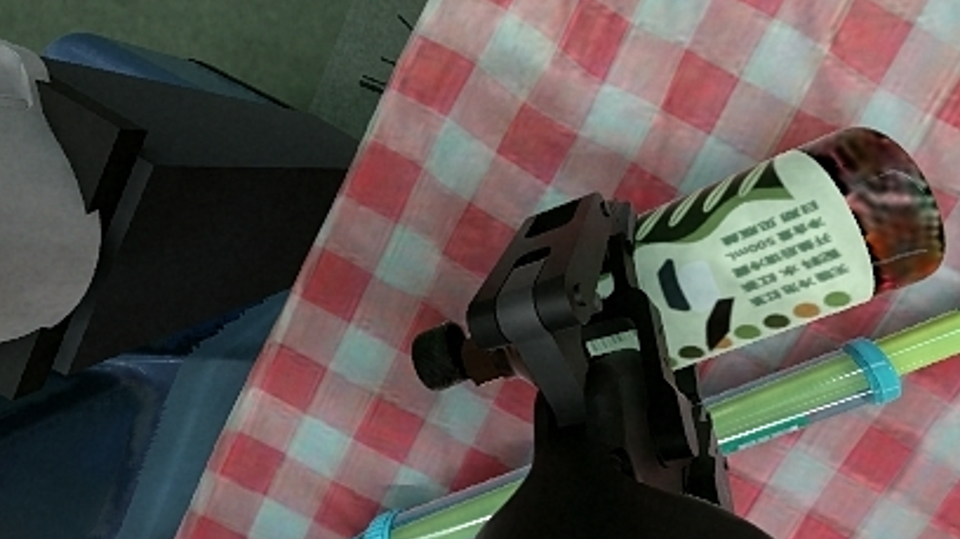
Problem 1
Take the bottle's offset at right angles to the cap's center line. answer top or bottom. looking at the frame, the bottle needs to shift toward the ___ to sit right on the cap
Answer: top

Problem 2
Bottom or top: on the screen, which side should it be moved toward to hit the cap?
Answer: top

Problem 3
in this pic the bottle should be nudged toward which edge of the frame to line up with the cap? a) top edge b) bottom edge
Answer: a

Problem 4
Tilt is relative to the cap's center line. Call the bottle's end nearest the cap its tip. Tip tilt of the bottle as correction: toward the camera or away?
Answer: As correction, the tip should be tilted 4° toward the camera.

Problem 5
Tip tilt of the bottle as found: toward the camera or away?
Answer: As found, the tip is tilted 4° away from the camera.
